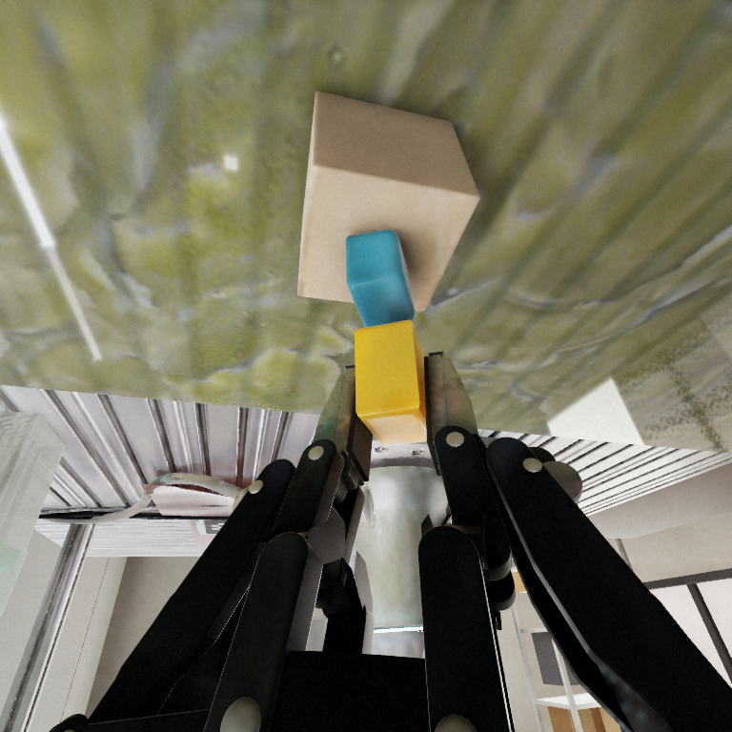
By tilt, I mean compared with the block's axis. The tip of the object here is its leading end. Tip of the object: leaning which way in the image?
Right

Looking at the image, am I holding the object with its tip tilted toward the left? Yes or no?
No

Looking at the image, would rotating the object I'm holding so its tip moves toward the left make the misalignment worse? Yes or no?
No

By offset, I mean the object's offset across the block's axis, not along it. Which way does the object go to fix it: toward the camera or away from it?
Toward the camera, 5.2 mm.

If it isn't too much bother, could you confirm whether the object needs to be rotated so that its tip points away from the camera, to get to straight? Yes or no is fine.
Yes

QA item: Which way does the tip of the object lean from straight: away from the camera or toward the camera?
The tip leans 7° toward the camera.

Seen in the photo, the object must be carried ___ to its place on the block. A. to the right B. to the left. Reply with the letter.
B
